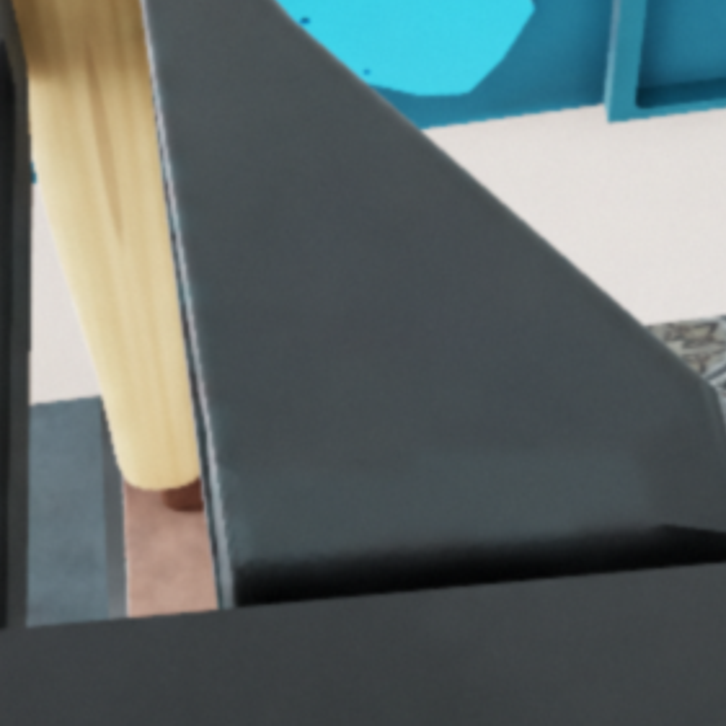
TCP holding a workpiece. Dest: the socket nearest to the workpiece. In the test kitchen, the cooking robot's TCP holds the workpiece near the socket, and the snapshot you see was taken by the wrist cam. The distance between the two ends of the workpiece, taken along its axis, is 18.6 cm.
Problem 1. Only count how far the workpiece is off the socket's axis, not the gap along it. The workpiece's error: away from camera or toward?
Toward the camera.

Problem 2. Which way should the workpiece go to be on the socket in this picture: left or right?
right
